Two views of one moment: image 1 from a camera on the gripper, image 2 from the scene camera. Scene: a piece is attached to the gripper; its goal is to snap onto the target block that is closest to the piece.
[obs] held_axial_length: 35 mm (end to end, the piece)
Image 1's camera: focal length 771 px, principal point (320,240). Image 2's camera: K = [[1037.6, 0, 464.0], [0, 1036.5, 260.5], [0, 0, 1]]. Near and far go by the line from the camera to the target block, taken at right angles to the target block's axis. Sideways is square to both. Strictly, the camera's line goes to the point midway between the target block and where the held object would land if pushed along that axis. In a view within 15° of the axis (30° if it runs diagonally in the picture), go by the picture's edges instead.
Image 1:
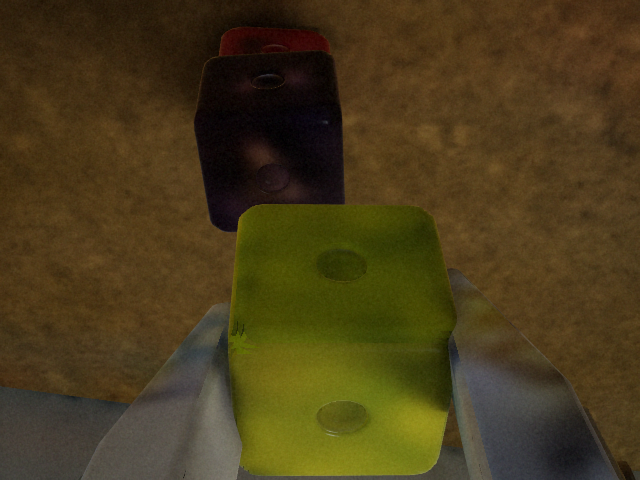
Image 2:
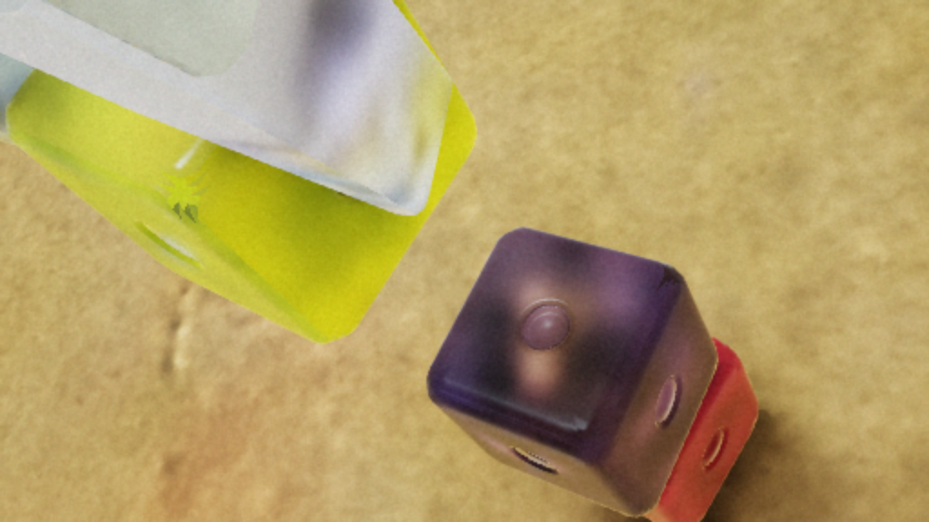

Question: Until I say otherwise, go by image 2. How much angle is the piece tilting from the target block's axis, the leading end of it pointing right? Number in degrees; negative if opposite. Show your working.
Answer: Leading end at (324,205)
10 mm back along its center line: (287,163)
If it were straight, that would be at (286,163)
The difference has a component of 0.9 px right
At about 7.89 px/mm, that's 0.9 / 7.89 = 0.1 mm
Its rear end leans asin(0.1 / 10) = 1° that way, so its leading end points left
So: -1
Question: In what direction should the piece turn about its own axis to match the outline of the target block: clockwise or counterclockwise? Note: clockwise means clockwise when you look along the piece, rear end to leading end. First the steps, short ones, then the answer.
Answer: Across its leading end, its midline runs from (251,311) to (393,106)
Matched to the target block, that would run from (258,314) to (386,104)
So it's rolled about 4° clockwise
So: counterclockwise
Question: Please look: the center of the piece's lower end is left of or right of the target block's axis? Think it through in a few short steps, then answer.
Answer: Leading end at (324,205), target block at (544,326)
Gap along the axis ≈ 45.7 mm
Pushed straight on, it lands at (457,350)
Its miss has a component of 83.1 px left
Scale that way ≈ 6.0 px/mm
Offset = 83.1 / 6.0 = 13.8 mm
So: left
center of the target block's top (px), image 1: (273,178)
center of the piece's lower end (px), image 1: (333,270)
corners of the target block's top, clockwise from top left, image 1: (193,123), (339,114), (343,228), (213,236)
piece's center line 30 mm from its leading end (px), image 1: (340,392)
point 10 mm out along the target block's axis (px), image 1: (272,202)
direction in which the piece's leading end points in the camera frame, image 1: [-0.03, -0.64, 0.77]
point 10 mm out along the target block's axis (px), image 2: (524,297)
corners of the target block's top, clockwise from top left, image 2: (504,219), (679,263), (592,453), (415,385)
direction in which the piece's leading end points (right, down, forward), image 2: [0.37, 0.50, 0.78]
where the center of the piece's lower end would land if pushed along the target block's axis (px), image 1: (323,144)
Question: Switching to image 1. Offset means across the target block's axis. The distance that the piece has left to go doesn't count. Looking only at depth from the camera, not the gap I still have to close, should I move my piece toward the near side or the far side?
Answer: Toward the far side.
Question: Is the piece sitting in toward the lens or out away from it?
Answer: in
